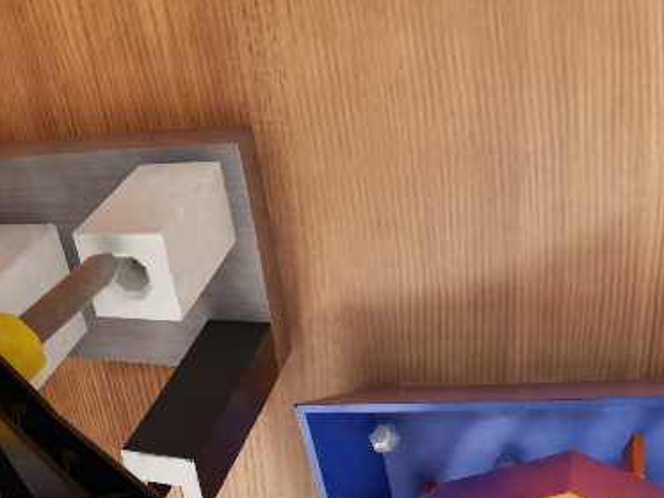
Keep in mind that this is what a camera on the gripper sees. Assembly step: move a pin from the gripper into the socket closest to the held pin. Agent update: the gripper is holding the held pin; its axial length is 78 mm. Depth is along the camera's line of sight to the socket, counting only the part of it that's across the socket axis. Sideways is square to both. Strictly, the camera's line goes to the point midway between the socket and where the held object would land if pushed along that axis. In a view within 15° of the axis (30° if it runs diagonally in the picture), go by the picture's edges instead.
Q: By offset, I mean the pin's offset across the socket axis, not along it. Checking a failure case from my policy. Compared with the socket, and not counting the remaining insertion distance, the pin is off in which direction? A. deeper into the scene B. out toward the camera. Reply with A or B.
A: B
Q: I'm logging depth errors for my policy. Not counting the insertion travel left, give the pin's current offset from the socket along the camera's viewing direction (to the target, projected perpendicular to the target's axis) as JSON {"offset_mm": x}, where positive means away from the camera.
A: {"offset_mm": -2.4}
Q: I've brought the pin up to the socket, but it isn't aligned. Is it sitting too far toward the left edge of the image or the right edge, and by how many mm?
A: The left edge, 5.5 mm
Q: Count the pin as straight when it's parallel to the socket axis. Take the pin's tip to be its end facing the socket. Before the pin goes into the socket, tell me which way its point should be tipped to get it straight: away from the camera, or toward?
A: Away
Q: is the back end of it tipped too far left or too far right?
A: left
